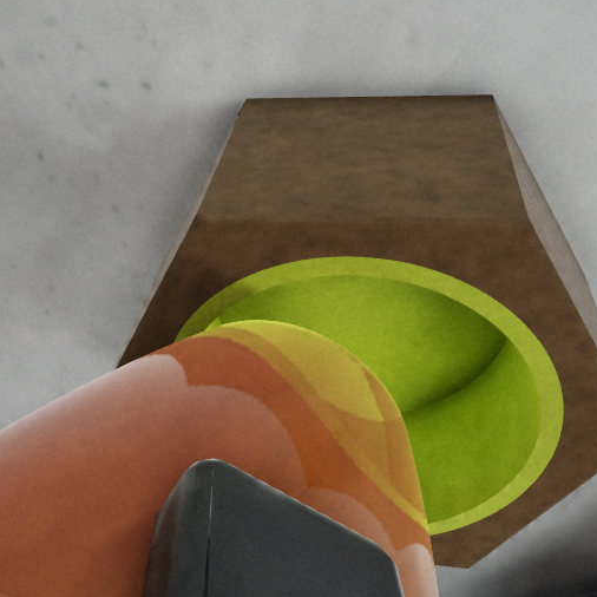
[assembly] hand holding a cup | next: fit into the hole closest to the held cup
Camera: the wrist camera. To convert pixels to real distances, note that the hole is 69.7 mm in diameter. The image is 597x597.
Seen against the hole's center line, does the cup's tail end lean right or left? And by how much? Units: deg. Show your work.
Leading end at (277, 437)
10 mm back along its center line: (260, 469)
If it were straight, that would be at (270, 480)
The difference has a component of 10.5 px left
At about 5.71 px/mm, that's 10.5 / 5.71 = 1.8 mm
Its tail end leans asin(1.8 / 10) = 10° that way, so its leading end points right
=> Left, 10°
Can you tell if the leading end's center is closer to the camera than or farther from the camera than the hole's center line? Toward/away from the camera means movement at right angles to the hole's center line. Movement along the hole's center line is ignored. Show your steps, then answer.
Leading end at (277, 437), hole at (352, 419)
Gap along the axis ≈ 10.8 mm
Pushed straight in, it lands at (284, 397)
Its miss has a component of 12.2 px closer to the camera
Scale that way ≈ 3.58 px/mm
Offset = 12.2 / 3.58 = 3.4 mm
=> Closer
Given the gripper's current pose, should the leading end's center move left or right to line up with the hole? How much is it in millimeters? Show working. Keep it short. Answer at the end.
Leading end at (277, 437), hole at (352, 419)
Gap along the axis ≈ 10.8 mm
Pushed straight in, it lands at (284, 397)
Its miss has a component of 69.8 px left
Scale that way ≈ 5.09 px/mm
Offset = 69.8 / 5.09 = 13.7 mm
=> Right, 13.7 mm
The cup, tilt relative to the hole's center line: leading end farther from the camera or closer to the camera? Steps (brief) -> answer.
Leading end at (277, 437)
10 mm back along its center line: (260, 469)
If it were straight, that would be at (270, 480)
The difference has a component of 7.8 px closer to the camera
At about 3.73 px/mm, that's 7.8 / 3.73 = 2.1 mm
Its tail end leans asin(2.1 / 10) = 12° that way, so its leading end points farther from the camera
=> Farther
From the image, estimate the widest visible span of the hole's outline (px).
360 px
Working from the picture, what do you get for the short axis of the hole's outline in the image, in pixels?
251 px
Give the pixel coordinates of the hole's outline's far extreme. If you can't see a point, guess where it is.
(335, 526)
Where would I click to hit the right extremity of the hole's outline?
(535, 444)
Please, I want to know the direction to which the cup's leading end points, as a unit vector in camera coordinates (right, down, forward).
[0.36, -0.36, 0.86]
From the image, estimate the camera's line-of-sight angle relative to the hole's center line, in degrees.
46°
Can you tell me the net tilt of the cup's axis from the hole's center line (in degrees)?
16°
